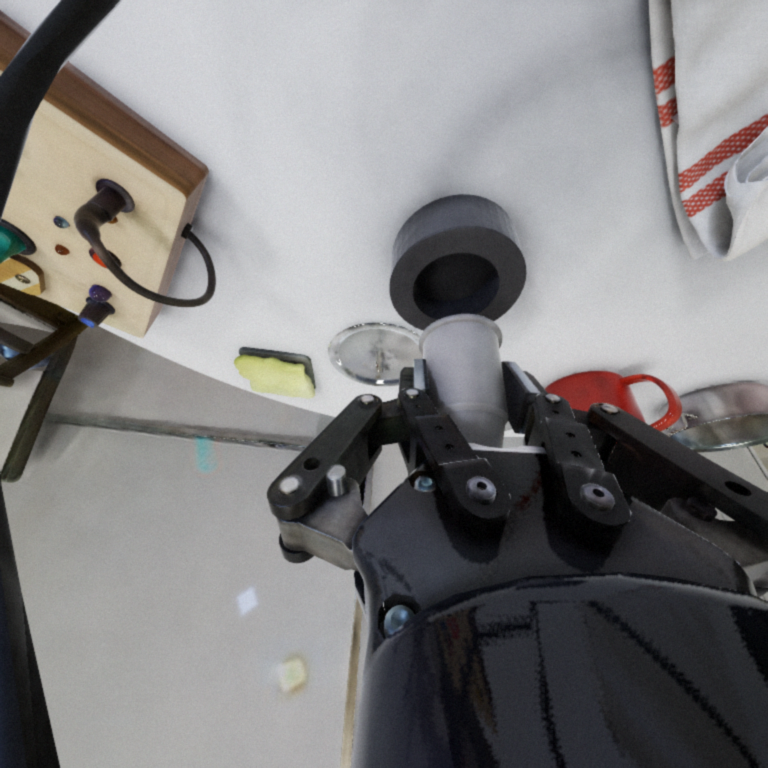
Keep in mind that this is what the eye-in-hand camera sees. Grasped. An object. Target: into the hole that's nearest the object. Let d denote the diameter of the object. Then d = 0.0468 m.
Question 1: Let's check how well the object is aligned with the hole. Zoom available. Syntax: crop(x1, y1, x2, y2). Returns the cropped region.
crop(270, 170, 540, 440)
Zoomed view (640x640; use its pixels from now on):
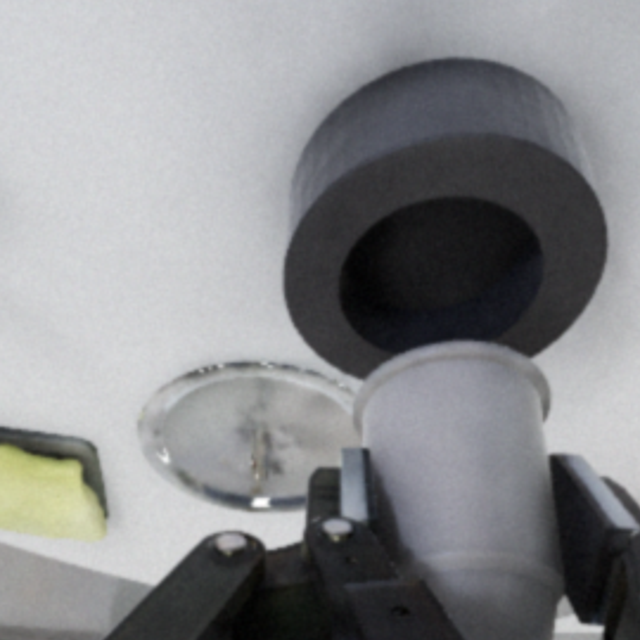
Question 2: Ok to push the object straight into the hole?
Not yet. Move the object 13.0 mm closer to the camera. Then push it straight in.
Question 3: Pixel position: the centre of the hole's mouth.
[438, 286]
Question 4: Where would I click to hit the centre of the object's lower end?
[447, 405]
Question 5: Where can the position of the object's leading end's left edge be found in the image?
[354, 416]
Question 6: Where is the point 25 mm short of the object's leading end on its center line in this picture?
[455, 490]
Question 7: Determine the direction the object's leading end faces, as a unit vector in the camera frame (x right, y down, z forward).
[0.07, -0.85, 0.52]
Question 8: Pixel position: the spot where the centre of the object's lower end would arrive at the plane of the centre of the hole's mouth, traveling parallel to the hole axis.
[440, 325]
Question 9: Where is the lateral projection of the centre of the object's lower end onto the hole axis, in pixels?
[446, 368]
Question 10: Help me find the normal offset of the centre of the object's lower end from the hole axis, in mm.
13.0
